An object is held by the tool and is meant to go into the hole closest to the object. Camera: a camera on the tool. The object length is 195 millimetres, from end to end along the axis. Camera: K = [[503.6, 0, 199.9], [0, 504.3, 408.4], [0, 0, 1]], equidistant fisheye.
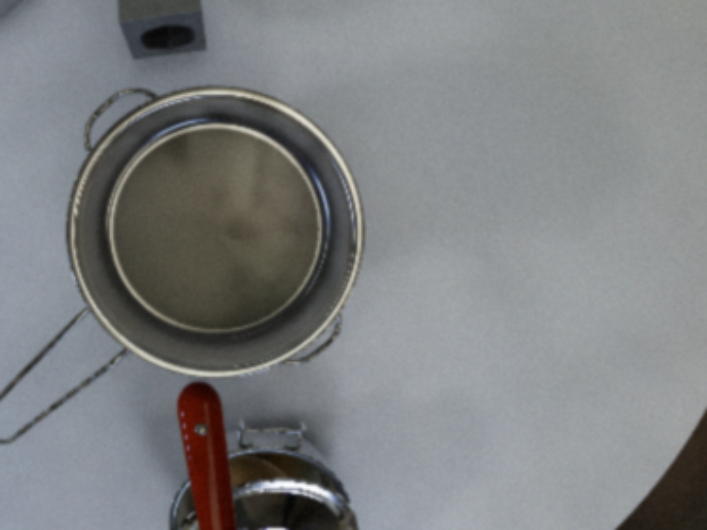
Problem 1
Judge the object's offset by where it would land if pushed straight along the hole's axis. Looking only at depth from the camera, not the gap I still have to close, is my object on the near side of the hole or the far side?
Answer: It's on the far side.

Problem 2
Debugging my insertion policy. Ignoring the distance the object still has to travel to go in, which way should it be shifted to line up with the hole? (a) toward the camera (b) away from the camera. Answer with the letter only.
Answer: a

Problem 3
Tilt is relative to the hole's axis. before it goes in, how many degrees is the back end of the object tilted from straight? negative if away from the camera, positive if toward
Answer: -4°

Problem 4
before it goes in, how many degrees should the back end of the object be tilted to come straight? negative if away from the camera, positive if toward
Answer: +4°

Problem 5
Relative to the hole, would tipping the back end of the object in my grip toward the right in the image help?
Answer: No
